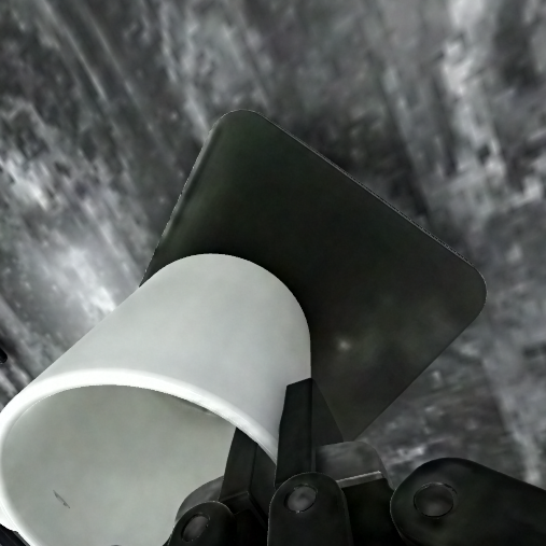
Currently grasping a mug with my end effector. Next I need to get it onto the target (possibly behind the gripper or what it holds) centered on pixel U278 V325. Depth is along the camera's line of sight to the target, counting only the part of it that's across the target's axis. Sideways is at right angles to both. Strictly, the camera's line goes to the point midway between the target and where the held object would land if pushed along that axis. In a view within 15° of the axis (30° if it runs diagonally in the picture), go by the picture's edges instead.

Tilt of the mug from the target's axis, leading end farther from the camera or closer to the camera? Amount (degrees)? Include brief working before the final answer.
If it were straight, the mug would be seen about 28° from end-on
It's seen about 29° from end-on
Its rear end leans 29 - 28 = 1° farther from the camera, so its leading end points closer to the camera
So: Closer, 1°

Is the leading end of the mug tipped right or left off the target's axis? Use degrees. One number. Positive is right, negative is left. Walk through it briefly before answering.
Leading end at (219, 343)
50 mm back along its center line: (191, 408)
If it were straight, that would be at (177, 399)
The difference has a component of 15.7 px right
At about 2.96 px/mm, that's 15.7 / 2.96 = 5.3 mm
Its rear end leans asin(5.3 / 50) = 6° that way, so its leading end points left
So: -6

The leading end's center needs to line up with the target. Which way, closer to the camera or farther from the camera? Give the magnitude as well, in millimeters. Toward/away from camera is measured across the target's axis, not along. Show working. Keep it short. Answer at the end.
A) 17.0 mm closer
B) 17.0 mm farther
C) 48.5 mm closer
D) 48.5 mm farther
Leading end at (219, 343), target at (278, 325)
Gap along the axis ≈ 11.2 mm
Pushed straight on, it lands at (226, 334)
Its miss has a component of 34.2 px farther from the camera
Scale that way ≈ 2.01 px/mm
Offset = 34.2 / 2.01 = 17.0 mm
So: A

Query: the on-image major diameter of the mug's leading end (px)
181 px

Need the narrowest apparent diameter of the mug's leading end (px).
158 px

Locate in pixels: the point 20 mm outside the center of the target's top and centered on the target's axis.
(270, 342)

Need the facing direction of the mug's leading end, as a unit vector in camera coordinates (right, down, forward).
[0.13, -0.51, 0.85]

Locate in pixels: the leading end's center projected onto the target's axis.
(273, 335)
